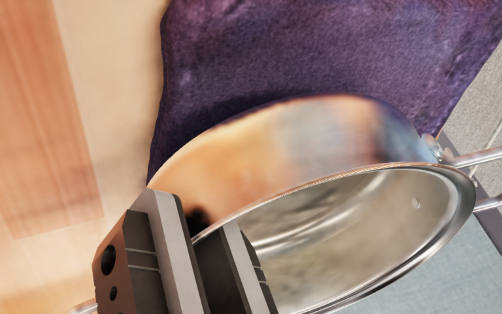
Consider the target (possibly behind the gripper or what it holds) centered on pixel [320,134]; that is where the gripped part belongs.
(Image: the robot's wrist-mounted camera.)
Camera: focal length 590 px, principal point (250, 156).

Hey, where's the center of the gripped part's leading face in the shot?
(273, 180)

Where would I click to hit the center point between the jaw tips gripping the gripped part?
(173, 243)

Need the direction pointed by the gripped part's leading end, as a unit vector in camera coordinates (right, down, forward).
[-0.31, -0.79, 0.52]

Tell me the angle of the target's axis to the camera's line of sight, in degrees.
57

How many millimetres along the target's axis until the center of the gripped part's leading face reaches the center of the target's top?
12 mm

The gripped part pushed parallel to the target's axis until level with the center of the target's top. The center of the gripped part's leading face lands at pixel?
(260, 152)

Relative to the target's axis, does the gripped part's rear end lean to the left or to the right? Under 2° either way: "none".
Left

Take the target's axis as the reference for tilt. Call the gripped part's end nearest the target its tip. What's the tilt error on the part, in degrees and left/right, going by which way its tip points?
3° right

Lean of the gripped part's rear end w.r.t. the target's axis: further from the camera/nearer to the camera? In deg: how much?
3° further

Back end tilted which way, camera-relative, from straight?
Away from the camera.
